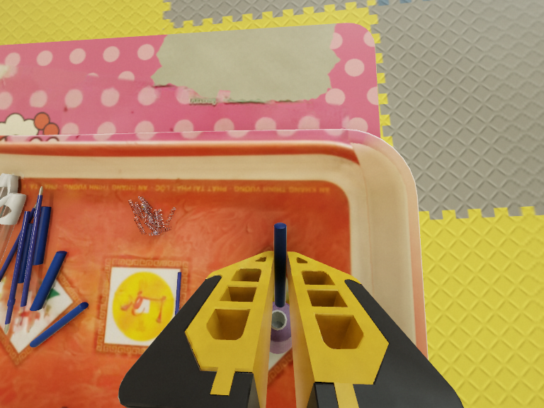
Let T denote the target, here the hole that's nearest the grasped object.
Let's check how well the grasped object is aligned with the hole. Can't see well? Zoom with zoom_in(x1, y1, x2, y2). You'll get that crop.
zoom_in(220, 250, 320, 350)
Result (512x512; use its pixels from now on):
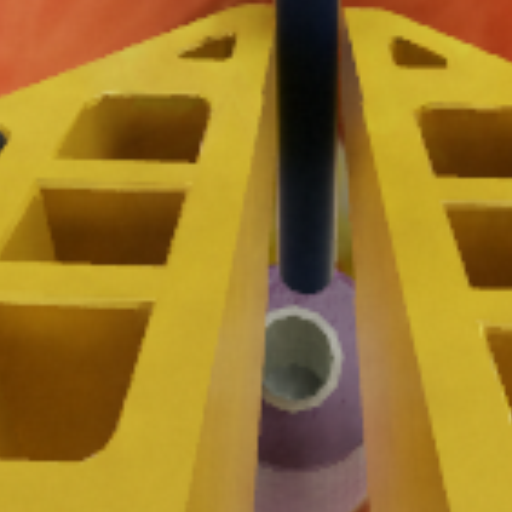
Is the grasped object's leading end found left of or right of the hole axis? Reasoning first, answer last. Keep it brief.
Leading end at [306, 270], hole at [293, 356]
Gap along the axis ≈ 13.3 mm
Pushed straight in, it lands at [305, 336]
Its miss has a component of 11.9 px right
Scale that way ≈ 7.83 px/mm
Offset = 11.9 / 7.83 = 1.5 mm
Final answer: right
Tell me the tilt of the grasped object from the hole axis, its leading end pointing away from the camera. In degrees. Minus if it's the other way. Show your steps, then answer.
If it were straight, the grasped object would be seen about 33° from end-on
It's seen about 38° from end-on
Its back end leans 38 - 33 = 5° away from the camera, so its leading end points toward the camera
Final answer: -5
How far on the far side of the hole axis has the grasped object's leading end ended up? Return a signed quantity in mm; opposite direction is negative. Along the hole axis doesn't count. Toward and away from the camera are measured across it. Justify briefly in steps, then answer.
Leading end at [306, 270], hole at [293, 356]
Gap along the axis ≈ 13.3 mm
Pushed straight in, it lands at [305, 336]
Its miss has a component of 20.8 px away from the camera
Scale that way ≈ 8.34 px/mm
Offset = 20.8 / 8.34 = 2.5 mm
Final answer: +2.5
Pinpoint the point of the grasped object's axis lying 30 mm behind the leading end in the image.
[307, 73]
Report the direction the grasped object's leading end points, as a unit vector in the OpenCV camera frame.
[0.02, 0.94, 0.35]
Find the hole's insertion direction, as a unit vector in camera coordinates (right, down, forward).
[0.01, 0.90, 0.43]
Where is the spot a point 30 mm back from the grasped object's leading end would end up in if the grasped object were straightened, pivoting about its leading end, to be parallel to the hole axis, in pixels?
[308, 92]
